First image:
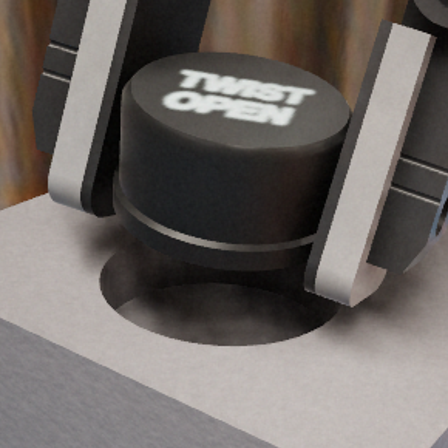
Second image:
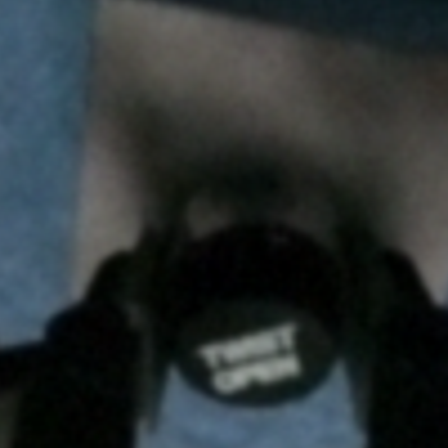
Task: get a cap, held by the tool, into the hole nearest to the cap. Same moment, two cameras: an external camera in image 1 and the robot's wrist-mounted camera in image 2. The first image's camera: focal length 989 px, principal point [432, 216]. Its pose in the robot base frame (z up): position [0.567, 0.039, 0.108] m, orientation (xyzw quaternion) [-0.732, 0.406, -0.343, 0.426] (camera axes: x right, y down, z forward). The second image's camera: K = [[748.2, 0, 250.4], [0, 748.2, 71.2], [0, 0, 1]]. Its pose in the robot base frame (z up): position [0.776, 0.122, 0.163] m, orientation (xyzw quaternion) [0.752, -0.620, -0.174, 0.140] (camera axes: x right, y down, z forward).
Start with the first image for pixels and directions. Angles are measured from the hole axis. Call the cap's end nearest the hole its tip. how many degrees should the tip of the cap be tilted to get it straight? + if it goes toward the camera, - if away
+6.5°
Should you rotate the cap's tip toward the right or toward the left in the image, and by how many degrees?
Toward the right, 1.8°
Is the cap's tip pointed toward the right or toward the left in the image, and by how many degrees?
Toward the left, 1.8°
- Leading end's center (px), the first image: [232, 204]
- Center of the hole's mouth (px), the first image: [225, 281]
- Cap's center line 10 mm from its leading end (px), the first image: [240, 143]
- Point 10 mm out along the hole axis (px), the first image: [230, 220]
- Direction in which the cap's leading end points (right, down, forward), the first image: [-0.20, 0.84, 0.49]
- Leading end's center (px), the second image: [257, 285]
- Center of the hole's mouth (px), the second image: [261, 244]
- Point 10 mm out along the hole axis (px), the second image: [257, 276]
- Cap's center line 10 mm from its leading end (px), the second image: [257, 325]
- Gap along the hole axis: 12.6 mm
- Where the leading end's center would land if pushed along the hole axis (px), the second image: [262, 244]
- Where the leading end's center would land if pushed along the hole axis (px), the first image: [226, 282]
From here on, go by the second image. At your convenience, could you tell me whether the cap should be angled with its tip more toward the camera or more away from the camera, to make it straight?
Away
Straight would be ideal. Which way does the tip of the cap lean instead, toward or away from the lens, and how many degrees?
Toward the lens, 4.8°
